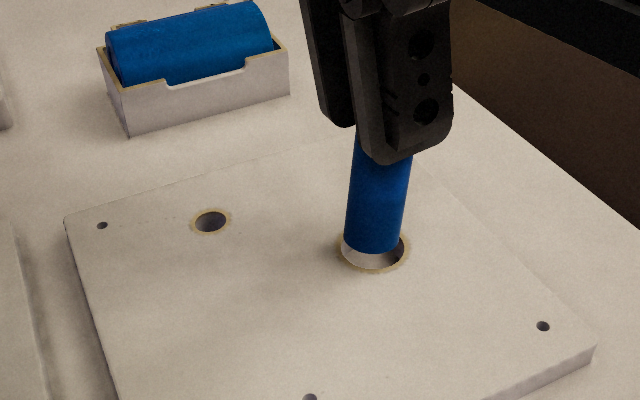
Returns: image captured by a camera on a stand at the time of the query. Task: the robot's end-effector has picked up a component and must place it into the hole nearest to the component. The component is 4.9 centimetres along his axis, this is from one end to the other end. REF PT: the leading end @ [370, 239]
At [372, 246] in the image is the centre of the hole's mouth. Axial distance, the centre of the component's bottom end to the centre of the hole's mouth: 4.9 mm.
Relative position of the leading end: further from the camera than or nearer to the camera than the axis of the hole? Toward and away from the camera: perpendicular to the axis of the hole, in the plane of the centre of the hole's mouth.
nearer
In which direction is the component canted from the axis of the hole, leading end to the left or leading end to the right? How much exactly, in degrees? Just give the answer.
5.1 degrees left
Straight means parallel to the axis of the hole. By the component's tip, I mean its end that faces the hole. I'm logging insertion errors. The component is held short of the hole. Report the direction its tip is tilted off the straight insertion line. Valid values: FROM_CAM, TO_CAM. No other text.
TO_CAM
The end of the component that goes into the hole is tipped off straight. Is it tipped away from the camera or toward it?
toward
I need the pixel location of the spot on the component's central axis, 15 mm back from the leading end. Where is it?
[377, 193]
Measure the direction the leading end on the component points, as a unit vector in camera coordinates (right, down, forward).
[-0.08, 0.85, 0.53]
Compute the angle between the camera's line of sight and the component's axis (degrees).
55.3
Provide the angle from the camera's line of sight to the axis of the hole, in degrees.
46.6
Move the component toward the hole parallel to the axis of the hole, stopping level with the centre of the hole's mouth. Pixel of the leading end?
[370, 251]
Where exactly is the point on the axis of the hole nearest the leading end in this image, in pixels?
[372, 233]
